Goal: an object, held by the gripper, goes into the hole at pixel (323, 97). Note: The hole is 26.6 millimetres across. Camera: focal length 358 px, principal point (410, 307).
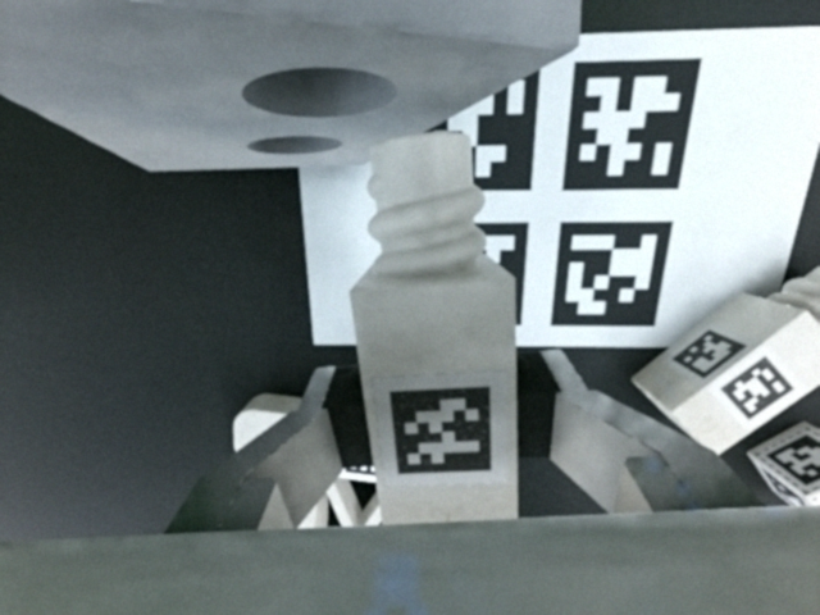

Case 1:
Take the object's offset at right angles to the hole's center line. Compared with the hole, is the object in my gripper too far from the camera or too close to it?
It's too far from the camera.

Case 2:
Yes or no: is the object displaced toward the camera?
No

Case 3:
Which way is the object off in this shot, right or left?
It's off to the right.

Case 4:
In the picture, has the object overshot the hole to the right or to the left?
It has overshot to the right.

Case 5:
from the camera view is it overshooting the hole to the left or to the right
to the right
